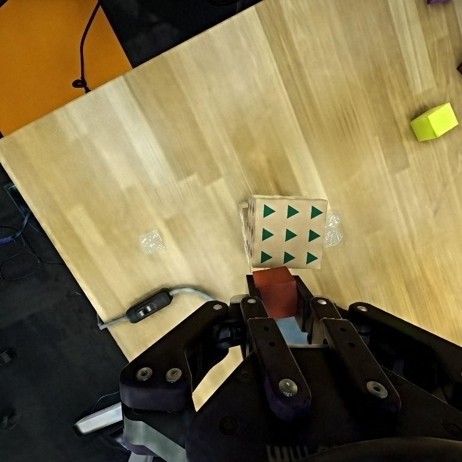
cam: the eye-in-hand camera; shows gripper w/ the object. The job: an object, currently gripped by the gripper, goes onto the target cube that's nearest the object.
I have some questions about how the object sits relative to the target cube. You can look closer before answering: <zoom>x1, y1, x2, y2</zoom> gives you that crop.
<zoom>160, 120, 440, 400</zoom>
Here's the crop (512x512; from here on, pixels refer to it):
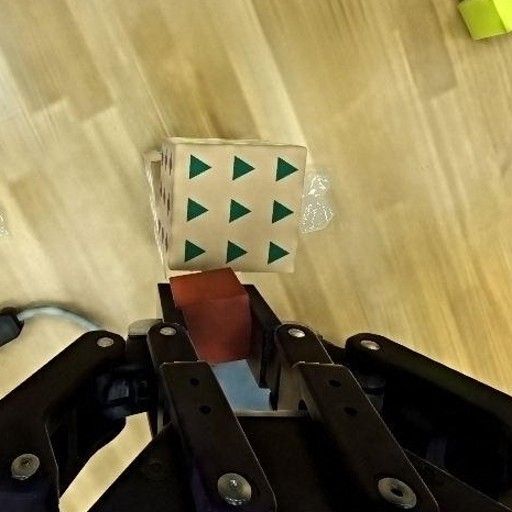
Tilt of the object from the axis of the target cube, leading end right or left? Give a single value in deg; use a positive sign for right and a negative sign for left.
+1
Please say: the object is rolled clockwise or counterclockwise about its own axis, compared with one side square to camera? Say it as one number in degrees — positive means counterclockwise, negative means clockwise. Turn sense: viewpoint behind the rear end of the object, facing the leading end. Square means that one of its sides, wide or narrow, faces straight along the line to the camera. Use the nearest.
-11
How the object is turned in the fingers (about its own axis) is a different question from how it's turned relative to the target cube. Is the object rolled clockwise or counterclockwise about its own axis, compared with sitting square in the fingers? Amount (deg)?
11° counterclockwise
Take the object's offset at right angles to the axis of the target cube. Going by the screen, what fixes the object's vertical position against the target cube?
Bring it higher
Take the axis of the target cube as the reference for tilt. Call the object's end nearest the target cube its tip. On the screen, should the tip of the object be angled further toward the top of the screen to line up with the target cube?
No
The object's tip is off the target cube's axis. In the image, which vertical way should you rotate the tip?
Down
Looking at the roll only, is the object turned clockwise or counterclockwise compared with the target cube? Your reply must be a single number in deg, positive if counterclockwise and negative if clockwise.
+12
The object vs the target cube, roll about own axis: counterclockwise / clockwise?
Counterclockwise
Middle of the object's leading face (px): [203, 299]
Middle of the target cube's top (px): [237, 211]
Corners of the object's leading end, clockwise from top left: [168, 276], [230, 266], [238, 321], [178, 331]
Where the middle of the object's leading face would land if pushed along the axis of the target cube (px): [200, 292]
